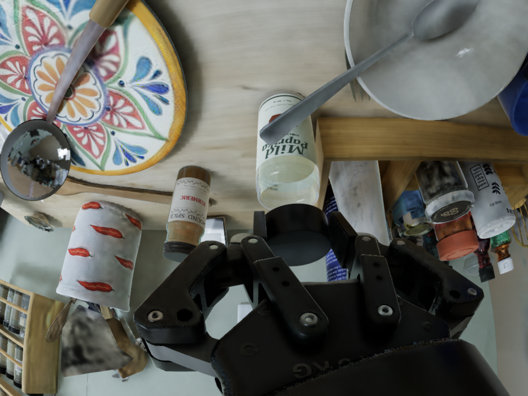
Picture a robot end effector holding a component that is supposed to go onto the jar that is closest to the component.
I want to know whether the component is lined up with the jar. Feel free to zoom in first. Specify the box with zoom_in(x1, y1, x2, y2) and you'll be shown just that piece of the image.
zoom_in(220, 140, 340, 260)
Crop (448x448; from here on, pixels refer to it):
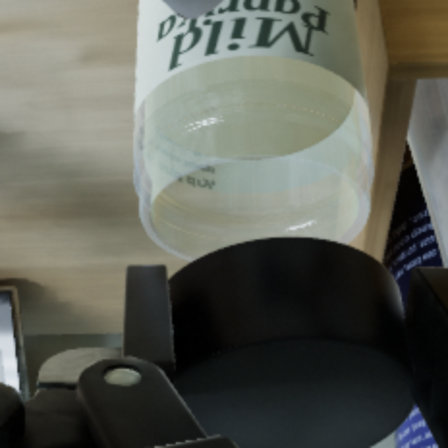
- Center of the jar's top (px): [255, 218]
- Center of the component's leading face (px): [274, 319]
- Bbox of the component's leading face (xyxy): [146, 235, 400, 386]
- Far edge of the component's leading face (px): [277, 385]
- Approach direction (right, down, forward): [0.02, -0.86, 0.50]
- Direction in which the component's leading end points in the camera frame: [-0.02, -0.74, 0.67]
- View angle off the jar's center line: 60°

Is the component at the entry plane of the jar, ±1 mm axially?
No
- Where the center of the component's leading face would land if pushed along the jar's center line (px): [271, 247]

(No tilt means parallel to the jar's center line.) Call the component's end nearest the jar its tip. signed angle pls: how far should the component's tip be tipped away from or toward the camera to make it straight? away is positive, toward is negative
-11°

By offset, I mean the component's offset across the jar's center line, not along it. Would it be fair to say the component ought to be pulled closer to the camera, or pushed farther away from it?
pulled
